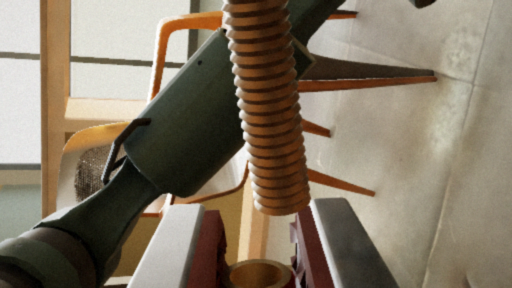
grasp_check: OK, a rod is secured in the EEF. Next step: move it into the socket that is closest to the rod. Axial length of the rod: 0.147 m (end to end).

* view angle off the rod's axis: 57°
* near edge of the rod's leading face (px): [285, 222]
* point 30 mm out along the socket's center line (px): [244, 27]
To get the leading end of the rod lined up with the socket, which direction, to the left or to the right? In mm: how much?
left, 4 mm
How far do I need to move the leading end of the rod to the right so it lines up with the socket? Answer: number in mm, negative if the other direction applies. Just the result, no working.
-4
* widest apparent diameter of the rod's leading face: 57 px
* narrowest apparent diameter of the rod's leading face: 31 px
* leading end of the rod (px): [283, 205]
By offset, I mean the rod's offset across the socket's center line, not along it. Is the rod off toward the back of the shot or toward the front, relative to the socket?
Toward the front
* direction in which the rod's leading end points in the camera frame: [0.14, 0.89, 0.43]
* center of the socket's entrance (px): [256, 275]
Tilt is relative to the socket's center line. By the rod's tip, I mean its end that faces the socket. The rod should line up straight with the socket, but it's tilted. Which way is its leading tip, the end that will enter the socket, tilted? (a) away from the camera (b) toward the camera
a
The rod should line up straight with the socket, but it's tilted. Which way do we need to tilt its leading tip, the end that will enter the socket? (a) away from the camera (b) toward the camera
b
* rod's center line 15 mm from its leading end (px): [265, 79]
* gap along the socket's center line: 10 mm
